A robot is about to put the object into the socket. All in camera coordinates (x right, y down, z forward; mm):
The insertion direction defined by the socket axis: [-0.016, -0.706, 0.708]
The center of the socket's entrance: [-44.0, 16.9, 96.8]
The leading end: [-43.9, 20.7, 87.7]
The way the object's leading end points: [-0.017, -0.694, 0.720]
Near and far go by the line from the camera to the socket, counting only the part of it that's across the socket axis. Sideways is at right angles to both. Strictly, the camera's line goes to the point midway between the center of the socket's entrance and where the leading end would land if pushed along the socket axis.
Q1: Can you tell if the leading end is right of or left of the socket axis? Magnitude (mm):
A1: Left, 1.8 mm
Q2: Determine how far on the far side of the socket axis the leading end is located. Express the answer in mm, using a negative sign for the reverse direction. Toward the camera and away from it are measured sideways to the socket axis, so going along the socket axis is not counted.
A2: -3.2
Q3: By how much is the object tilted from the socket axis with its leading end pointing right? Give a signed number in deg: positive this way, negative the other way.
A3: +0.4
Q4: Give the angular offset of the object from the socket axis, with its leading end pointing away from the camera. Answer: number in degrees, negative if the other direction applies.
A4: +0.9
